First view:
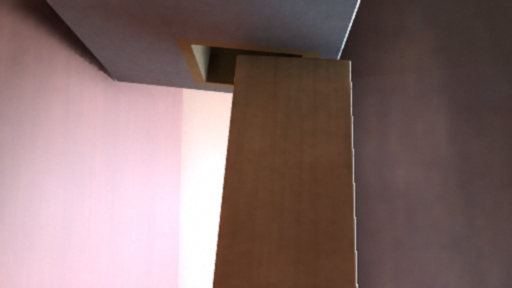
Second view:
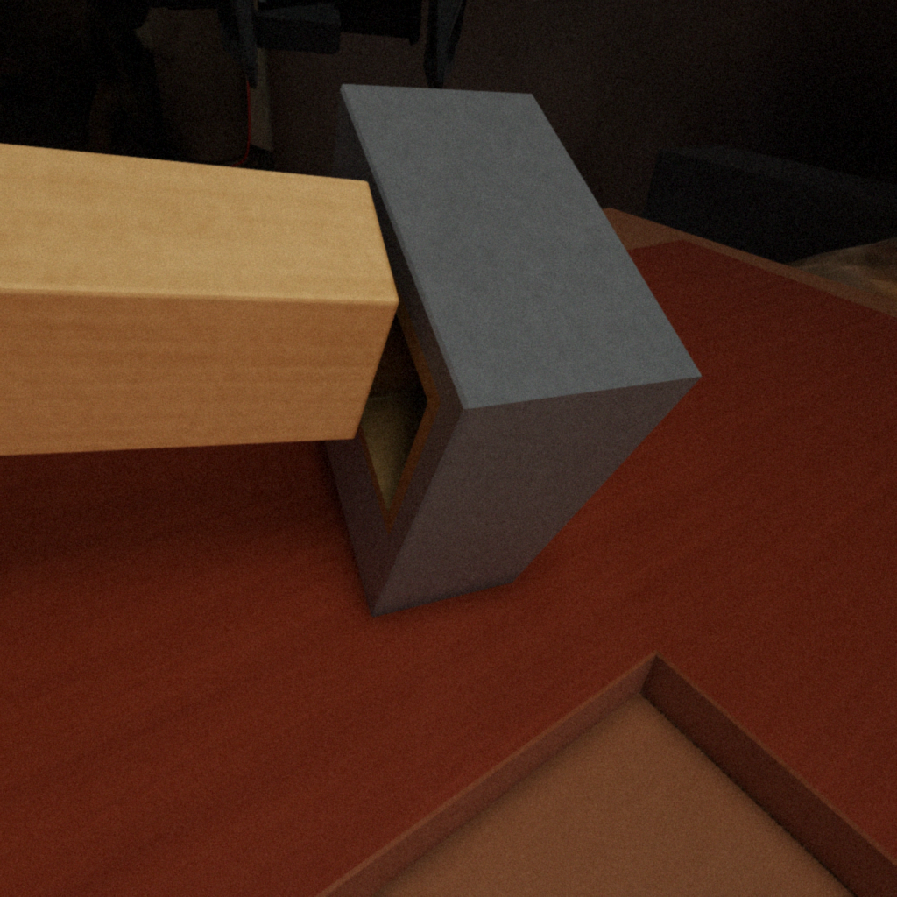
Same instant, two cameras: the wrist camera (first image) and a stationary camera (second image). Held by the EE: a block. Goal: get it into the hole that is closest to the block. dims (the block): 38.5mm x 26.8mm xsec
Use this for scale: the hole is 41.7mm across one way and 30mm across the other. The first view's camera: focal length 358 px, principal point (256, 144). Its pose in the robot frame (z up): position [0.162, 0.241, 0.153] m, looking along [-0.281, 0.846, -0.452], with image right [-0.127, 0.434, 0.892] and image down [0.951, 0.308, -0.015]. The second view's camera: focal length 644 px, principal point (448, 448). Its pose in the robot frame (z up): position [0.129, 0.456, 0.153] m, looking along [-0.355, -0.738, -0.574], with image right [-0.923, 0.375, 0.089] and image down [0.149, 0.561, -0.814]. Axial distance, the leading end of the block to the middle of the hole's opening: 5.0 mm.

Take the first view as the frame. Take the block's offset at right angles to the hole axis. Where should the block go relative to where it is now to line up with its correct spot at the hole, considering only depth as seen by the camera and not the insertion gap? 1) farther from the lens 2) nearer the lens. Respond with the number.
1
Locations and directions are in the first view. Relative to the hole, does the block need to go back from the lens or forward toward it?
Back from the lens, 8 mm.
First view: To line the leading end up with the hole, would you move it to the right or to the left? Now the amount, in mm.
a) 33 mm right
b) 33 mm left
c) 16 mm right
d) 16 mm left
d
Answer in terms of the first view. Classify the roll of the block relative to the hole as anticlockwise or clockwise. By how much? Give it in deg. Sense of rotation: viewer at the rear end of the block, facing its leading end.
0.4° clockwise
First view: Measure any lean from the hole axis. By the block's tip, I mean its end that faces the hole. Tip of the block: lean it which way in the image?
Right
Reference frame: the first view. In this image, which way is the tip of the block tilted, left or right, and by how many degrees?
Left, 3.2 degrees
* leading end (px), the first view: (290, 77)
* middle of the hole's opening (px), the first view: (249, 70)
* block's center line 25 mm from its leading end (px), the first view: (288, 139)
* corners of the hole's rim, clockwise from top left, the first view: (190, 44), (306, 55), (299, 91), (204, 82)
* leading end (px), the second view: (361, 320)
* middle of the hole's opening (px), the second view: (384, 400)
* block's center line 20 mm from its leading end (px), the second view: (244, 318)
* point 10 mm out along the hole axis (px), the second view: (334, 407)
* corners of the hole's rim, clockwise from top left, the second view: (379, 267), (428, 401), (387, 513), (353, 400)
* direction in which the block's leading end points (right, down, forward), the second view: [0.93, -0.05, 0.37]
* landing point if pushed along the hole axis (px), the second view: (387, 318)
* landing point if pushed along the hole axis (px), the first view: (291, 65)
